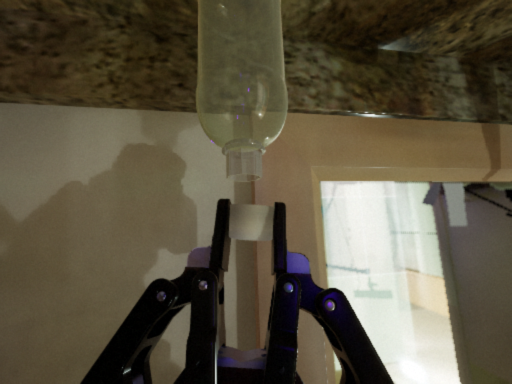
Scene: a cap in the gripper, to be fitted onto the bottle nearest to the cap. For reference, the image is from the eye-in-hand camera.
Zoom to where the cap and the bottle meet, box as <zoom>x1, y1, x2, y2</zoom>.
<zoom>200, 140, 320, 260</zoom>
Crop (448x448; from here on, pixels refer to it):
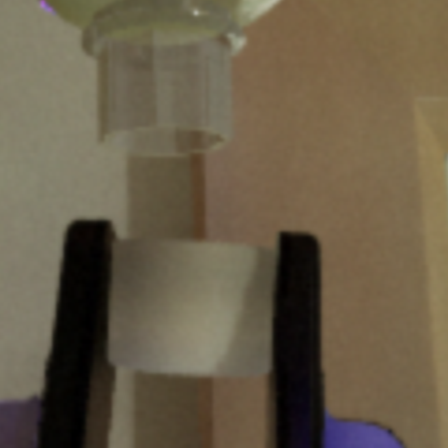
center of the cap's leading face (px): (196, 247)
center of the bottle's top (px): (165, 141)
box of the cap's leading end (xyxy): [109, 238, 283, 255]
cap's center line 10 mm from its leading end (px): (192, 310)
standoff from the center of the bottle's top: 18.4 mm
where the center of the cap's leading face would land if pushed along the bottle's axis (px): (192, 136)
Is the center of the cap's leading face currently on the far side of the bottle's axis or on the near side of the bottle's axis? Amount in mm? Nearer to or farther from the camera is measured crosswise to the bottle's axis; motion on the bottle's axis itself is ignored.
Can't tell exactly from this view: somewhere between 11.0 mm to the near side and 0.0 mm. I'd look again from closer, or from another side.
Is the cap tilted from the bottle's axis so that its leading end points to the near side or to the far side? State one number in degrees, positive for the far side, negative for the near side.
-2
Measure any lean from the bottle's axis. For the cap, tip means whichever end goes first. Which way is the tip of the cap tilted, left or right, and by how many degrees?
Right, 5 degrees
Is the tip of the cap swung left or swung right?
It's swung right.
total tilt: 6 degrees
